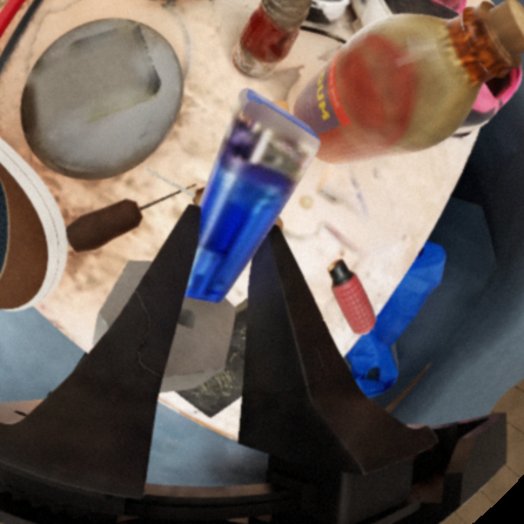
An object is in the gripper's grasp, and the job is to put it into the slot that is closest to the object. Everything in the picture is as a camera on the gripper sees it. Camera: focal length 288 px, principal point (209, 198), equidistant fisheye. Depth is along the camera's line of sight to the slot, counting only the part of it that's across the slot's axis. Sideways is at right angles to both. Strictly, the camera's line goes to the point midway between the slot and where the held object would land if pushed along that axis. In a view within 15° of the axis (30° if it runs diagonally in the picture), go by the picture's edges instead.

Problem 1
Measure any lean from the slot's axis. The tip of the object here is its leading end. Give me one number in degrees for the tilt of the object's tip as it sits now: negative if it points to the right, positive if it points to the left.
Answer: -4°
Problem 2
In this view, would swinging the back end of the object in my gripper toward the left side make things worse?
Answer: Yes
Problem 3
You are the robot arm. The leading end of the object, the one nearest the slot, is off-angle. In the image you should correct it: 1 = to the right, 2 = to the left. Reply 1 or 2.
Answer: 2
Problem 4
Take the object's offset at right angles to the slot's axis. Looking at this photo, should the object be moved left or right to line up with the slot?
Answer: It should be moved left.
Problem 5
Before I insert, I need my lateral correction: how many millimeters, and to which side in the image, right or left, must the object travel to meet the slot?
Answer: 3.2 mm, left
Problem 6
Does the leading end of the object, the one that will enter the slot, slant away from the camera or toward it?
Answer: away
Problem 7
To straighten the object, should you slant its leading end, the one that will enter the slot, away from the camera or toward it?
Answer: toward
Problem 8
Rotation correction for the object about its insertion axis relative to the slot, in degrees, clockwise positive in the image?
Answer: +11
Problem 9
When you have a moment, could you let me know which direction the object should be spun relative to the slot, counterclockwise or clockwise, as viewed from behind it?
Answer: Clockwise
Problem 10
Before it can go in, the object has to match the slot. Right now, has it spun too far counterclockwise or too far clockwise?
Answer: counterclockwise
